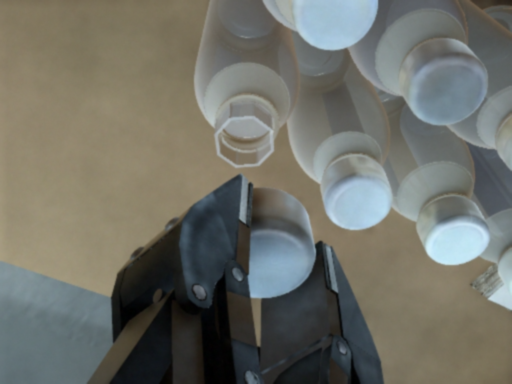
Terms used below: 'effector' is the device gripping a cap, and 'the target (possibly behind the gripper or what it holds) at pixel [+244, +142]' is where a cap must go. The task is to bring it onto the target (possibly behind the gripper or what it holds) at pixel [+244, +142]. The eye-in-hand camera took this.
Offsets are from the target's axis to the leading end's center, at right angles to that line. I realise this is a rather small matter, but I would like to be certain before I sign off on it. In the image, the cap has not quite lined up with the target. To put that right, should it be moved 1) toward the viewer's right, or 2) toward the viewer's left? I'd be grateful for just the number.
2
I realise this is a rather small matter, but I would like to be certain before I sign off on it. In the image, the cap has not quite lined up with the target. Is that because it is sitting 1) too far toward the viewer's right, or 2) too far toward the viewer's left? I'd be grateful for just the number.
1
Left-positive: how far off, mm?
-5.8 mm
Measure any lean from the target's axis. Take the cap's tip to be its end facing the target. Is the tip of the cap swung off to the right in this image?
No.
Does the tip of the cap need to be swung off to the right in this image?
Yes.
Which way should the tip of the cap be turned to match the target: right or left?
Right
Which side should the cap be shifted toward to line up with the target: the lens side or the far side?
the far side
